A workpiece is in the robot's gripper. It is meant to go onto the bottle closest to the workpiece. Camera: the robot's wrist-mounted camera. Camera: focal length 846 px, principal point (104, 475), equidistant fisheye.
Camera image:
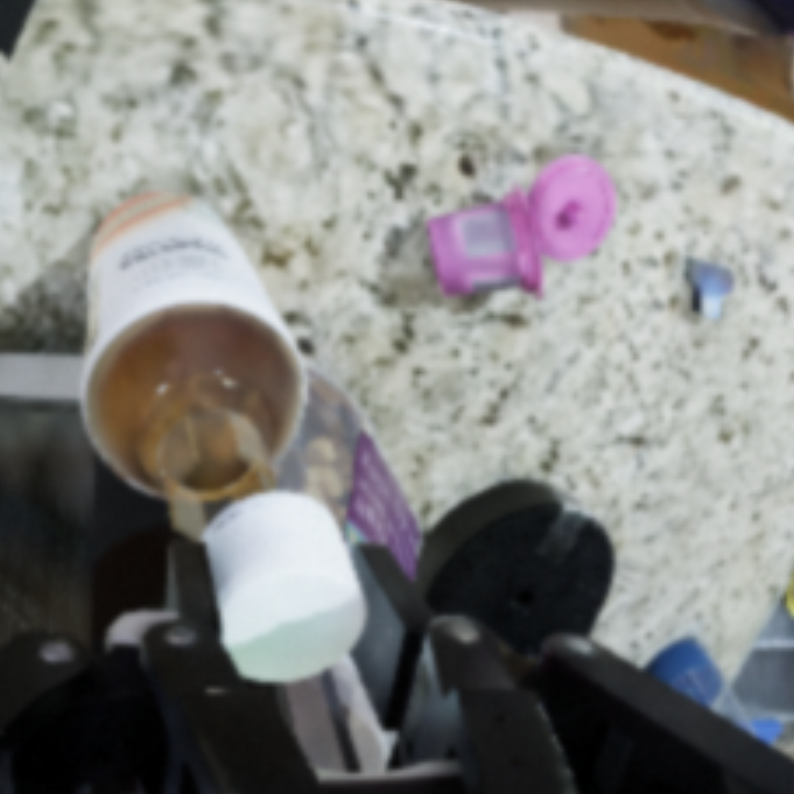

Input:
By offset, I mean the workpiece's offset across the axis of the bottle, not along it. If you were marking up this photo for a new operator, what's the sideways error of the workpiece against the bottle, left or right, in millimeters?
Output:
Right, 6.8 mm
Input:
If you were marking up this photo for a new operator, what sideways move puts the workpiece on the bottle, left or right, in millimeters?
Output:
Left, 6.8 mm
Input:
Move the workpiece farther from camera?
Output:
No
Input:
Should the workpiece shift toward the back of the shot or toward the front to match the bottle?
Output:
Toward the front
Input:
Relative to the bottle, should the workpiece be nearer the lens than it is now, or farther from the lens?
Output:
Nearer
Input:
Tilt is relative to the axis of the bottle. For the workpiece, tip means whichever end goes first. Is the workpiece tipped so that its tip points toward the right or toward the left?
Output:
Its tip points toward the right.
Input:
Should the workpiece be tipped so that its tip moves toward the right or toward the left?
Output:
Its tip should move toward the left.
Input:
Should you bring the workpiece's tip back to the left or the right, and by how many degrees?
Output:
The left, 4°
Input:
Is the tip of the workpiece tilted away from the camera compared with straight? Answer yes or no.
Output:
no
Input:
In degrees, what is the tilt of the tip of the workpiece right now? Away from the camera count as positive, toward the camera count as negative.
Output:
-4°
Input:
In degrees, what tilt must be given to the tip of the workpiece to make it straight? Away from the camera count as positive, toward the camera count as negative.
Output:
+4°
